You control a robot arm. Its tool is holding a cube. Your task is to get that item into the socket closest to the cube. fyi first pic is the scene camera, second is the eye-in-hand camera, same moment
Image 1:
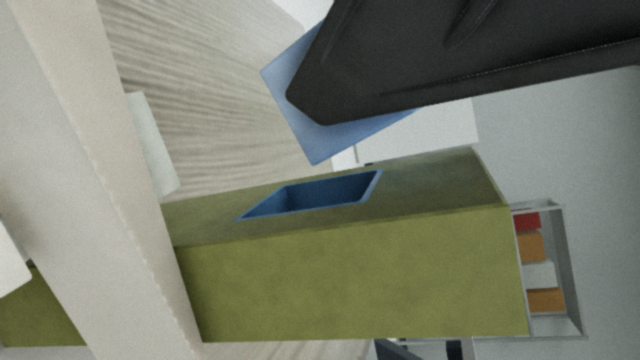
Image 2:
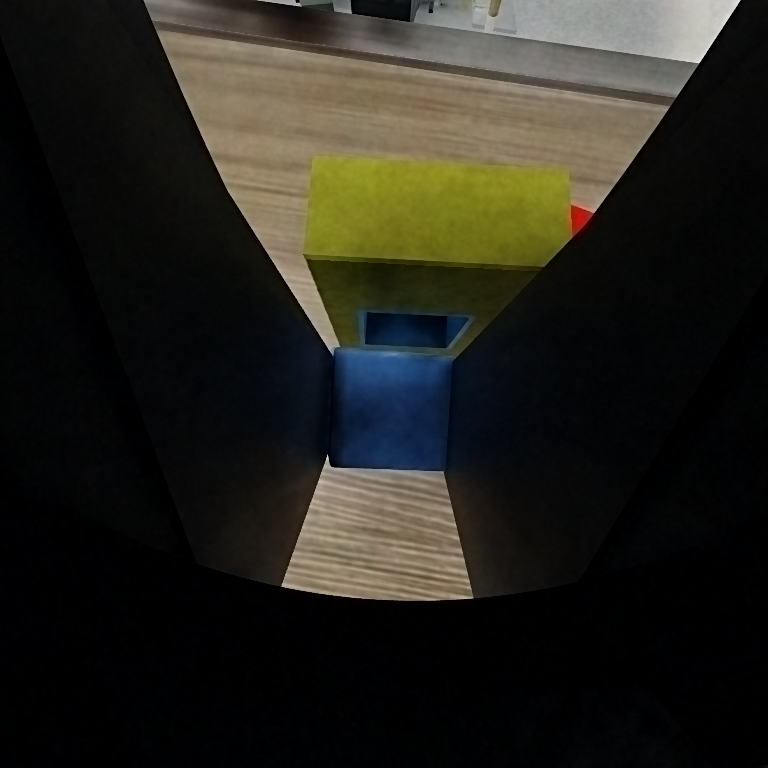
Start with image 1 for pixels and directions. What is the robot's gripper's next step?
Tilt the cube's rear end 15 deg right and 6 deg towards the camera, pivoting on its leading end. Roll it 9 deg counterclockwise, as seen from its rear end. Move the cube 20.3 mm left and 2.5 mm towards the camera. Then slide it straight in.
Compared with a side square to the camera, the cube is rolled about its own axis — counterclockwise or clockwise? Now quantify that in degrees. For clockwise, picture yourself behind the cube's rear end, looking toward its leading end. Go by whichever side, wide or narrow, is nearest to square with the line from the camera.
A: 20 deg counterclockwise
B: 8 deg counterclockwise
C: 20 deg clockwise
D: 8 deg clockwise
C
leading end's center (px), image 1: (377, 131)
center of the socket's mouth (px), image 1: (314, 192)
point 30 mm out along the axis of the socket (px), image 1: (287, 83)
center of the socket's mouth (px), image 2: (410, 332)
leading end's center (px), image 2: (386, 350)
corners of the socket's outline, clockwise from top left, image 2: (360, 311), (469, 317), (447, 348), (365, 344)
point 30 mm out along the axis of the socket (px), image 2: (406, 423)
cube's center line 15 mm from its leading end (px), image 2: (382, 405)
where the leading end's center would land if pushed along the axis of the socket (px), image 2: (388, 308)
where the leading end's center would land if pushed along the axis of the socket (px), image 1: (386, 173)
